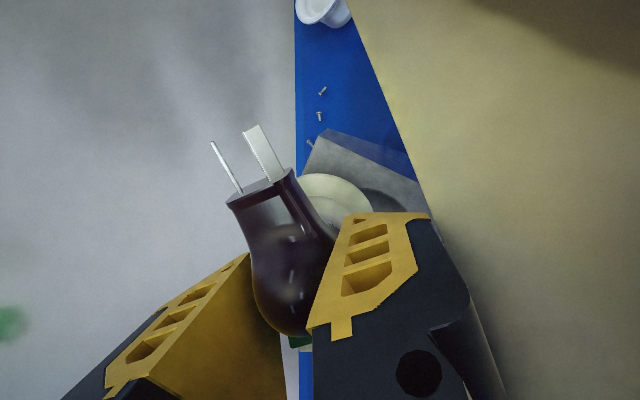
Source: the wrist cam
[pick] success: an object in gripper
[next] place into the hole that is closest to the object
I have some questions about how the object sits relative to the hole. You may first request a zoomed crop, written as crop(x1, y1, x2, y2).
crop(150, 100, 440, 390)
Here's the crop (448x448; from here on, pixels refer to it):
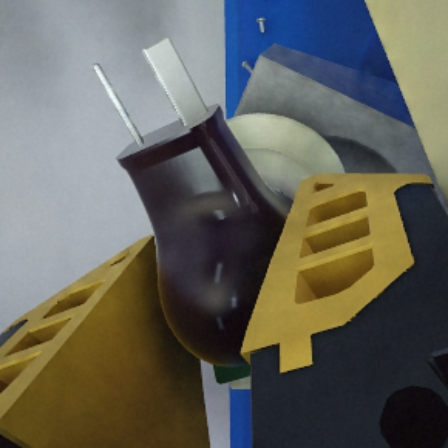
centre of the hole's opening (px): [325, 215]
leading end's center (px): [263, 193]
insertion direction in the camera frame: [0.20, -0.33, 0.92]
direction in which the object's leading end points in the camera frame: [0.12, -0.38, 0.92]
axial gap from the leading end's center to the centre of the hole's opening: 4.4 mm
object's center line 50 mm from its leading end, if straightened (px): [212, 294]
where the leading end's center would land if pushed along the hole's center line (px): [266, 187]
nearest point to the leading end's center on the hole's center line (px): [323, 222]
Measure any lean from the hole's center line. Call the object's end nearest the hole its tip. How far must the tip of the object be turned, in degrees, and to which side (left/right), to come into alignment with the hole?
5 degrees, right
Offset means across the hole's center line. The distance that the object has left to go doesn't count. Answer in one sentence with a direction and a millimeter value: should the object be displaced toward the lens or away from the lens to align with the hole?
It should be displaced 2.4 mm away from the lens.
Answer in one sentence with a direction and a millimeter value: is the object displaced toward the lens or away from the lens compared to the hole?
It is displaced 2.4 mm toward the lens.
